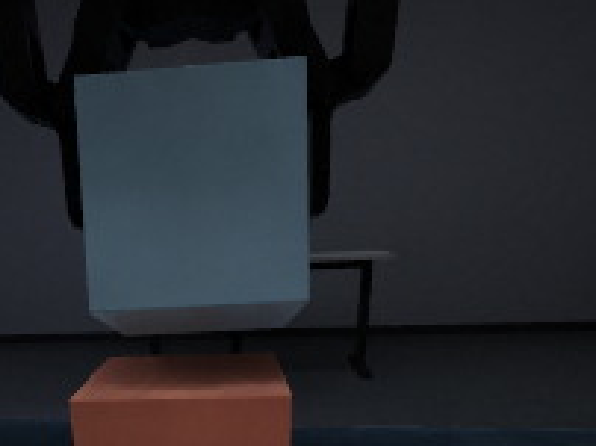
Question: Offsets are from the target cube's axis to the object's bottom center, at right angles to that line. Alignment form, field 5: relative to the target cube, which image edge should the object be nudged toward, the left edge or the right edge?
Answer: Left edge

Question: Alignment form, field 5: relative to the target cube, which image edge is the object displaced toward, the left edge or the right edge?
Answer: Right edge

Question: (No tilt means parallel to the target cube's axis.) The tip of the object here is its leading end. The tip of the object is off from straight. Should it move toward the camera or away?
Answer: away

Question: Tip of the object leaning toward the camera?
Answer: Yes

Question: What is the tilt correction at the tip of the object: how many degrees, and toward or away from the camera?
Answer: 14.4° away from the camera
